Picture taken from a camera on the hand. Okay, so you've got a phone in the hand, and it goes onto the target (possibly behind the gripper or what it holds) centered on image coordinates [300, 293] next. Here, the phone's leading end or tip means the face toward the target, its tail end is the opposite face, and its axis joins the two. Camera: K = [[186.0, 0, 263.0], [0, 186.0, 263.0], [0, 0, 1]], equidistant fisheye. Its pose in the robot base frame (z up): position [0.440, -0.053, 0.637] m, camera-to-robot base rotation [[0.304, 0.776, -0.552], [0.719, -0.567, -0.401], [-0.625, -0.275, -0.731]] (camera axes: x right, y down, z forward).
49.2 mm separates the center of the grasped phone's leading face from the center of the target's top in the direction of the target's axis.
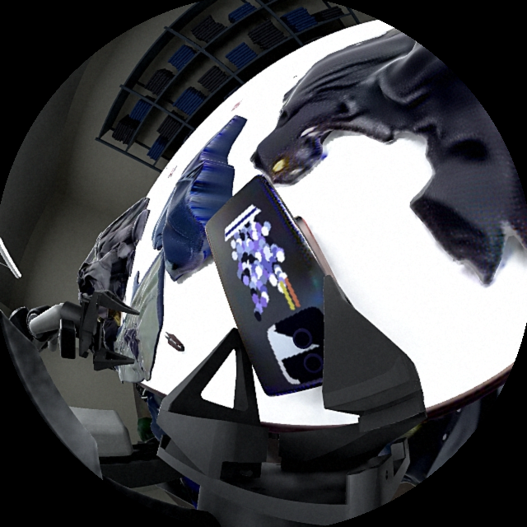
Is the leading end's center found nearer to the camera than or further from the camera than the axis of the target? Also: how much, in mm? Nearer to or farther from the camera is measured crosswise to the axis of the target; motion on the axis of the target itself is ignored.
0.1 mm nearer
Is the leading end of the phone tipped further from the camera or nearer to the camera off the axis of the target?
Further
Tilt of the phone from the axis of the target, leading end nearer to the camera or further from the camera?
Further
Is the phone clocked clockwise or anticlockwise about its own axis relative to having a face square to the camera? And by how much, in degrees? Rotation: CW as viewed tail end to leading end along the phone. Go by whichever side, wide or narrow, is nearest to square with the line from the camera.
34.5° anticlockwise
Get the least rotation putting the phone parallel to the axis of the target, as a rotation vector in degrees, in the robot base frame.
[0, -11, 0]
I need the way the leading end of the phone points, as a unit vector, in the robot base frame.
[-0.18, 0.00, -0.98]
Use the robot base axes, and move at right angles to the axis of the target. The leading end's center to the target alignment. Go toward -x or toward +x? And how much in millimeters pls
2.1 mm +x
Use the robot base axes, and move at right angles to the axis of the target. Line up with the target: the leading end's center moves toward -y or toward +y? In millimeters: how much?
2.4 mm -y
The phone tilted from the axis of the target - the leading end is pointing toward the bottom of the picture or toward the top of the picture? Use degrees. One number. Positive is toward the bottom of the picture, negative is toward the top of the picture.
-7.1
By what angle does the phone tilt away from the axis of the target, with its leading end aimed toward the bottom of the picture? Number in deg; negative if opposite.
-7.1
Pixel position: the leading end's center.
[270, 279]
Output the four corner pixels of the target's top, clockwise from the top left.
[253, 247], [299, 213], [369, 362], [295, 386]
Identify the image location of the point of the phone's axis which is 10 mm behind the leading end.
[262, 278]
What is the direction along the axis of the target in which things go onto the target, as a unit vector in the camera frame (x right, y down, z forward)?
[0.62, 0.28, 0.73]
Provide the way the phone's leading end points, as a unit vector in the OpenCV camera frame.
[0.56, 0.13, 0.82]
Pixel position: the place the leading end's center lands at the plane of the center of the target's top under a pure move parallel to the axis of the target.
[301, 290]
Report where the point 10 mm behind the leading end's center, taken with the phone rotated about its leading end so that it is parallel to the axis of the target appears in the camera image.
[261, 276]
